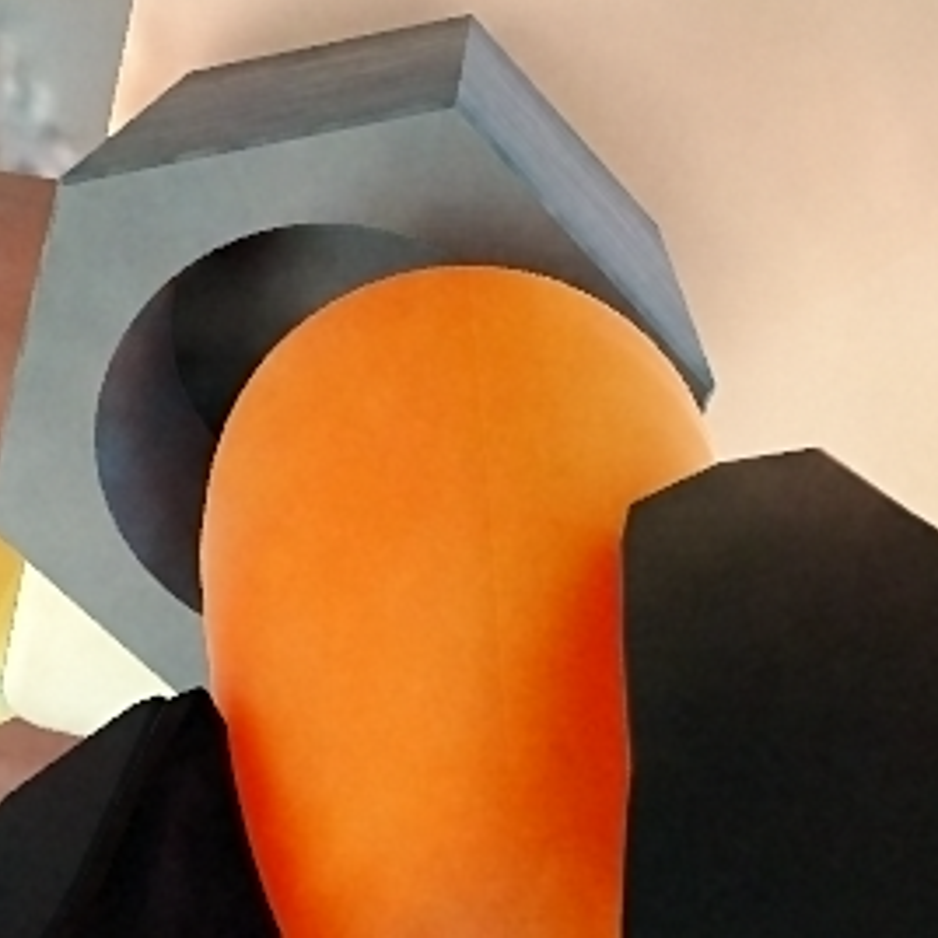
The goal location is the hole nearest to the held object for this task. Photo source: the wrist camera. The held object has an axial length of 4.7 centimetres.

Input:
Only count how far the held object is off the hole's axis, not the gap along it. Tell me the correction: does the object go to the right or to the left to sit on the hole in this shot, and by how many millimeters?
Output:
To the left, 10 millimeters
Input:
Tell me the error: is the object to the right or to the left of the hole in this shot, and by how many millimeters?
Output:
To the right, 10 millimeters
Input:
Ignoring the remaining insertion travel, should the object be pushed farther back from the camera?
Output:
Yes.
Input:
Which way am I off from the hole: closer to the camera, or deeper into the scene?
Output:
Closer to the camera.
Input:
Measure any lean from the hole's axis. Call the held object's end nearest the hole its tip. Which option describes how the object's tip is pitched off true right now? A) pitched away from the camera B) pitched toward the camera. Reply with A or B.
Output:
B
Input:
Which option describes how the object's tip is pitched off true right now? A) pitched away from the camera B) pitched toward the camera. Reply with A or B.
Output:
B
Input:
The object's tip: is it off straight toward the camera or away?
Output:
Toward, by 4°.
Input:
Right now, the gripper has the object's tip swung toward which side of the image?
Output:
Left
